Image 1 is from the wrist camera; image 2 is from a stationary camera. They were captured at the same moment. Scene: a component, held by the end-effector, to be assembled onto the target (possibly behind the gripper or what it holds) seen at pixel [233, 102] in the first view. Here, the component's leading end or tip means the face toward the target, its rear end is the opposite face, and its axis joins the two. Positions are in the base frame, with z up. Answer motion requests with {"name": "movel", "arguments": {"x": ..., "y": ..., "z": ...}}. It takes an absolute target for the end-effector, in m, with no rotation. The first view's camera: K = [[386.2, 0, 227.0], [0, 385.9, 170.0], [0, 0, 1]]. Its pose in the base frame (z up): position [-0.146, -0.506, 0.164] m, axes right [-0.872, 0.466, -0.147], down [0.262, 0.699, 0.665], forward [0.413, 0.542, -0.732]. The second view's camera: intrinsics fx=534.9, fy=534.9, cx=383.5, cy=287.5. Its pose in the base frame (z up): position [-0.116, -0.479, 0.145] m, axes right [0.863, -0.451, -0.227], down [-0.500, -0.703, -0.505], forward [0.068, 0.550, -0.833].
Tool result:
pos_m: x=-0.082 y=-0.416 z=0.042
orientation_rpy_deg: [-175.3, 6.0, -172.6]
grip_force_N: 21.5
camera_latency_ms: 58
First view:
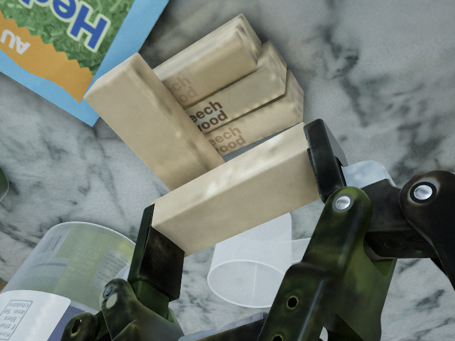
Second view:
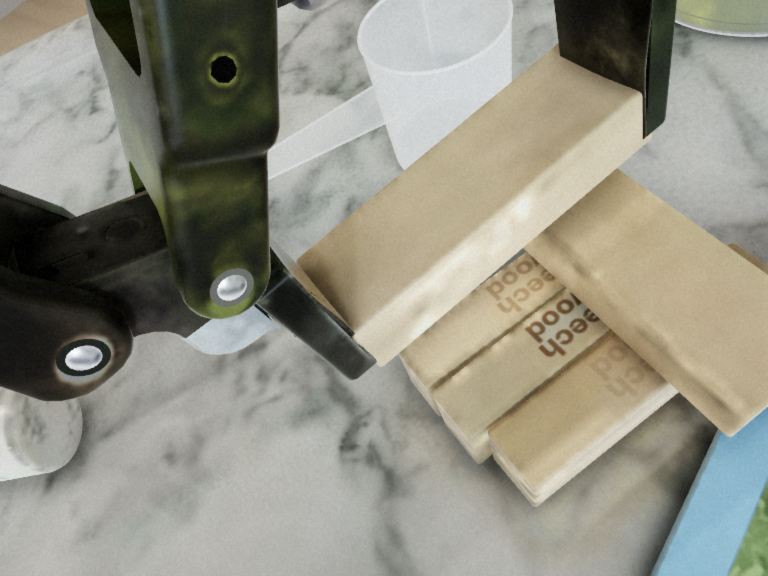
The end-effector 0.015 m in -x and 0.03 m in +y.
{"name": "movel", "arguments": {"x": -0.097, "y": -0.386, "z": 0.042}}
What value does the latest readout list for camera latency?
58 ms
